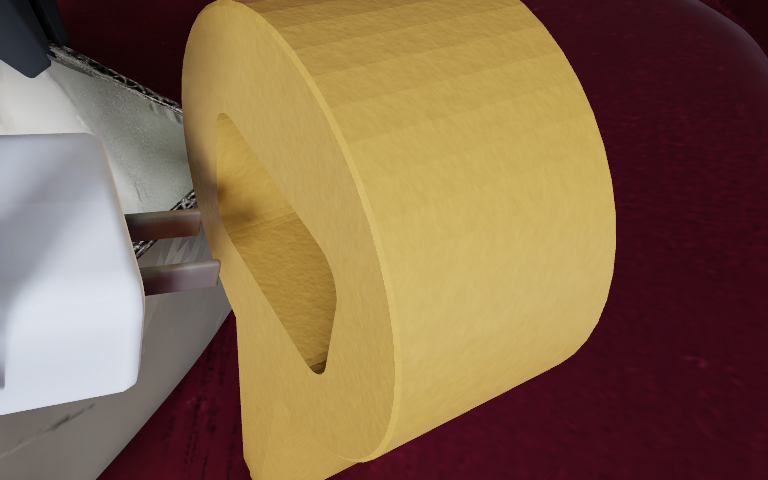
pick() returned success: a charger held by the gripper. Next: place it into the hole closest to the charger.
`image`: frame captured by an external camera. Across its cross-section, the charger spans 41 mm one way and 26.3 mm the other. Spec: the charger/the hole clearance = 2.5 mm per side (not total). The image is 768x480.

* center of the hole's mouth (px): [268, 242]
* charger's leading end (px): [209, 246]
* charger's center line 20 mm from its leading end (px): [88, 259]

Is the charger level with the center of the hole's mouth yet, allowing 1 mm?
no
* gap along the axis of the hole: 10 mm
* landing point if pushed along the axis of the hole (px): [259, 230]
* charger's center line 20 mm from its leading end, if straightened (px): [93, 283]

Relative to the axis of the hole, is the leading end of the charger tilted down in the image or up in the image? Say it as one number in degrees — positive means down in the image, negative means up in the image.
11

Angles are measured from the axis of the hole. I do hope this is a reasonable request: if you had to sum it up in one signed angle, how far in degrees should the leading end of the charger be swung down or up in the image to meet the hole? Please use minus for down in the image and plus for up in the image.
+11°

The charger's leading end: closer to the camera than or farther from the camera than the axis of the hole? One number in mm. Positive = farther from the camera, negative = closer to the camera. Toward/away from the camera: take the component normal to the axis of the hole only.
3
